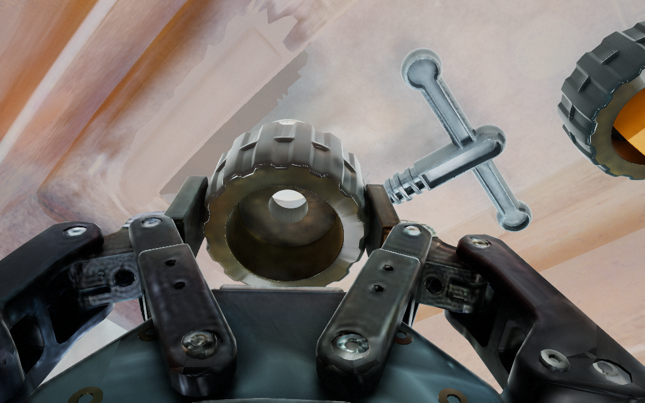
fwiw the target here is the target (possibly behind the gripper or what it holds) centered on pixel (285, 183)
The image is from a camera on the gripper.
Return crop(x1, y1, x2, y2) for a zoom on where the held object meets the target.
crop(180, 70, 410, 300)
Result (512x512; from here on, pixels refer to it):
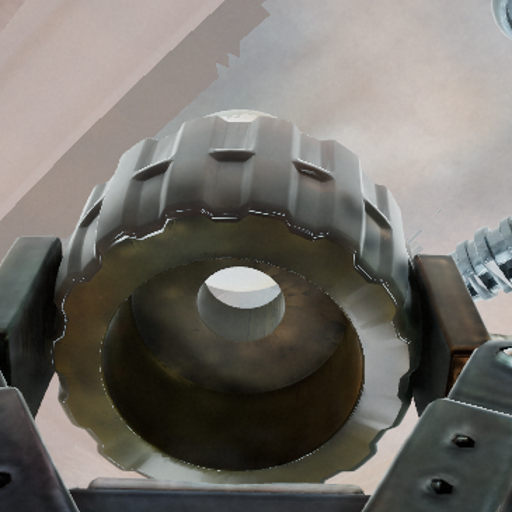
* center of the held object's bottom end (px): (245, 270)
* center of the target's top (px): (233, 251)
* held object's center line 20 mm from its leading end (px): (237, 331)
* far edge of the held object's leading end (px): (225, 401)
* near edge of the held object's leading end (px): (269, 113)
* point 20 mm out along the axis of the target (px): (223, 318)
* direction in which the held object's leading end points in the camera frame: [0.00, -0.52, 0.85]
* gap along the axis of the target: 6 mm
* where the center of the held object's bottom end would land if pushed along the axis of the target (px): (247, 253)
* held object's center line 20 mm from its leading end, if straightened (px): (235, 340)
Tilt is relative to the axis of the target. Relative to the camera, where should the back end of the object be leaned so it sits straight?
Away from the camera
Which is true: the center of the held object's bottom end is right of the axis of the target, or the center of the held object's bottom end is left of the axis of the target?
right
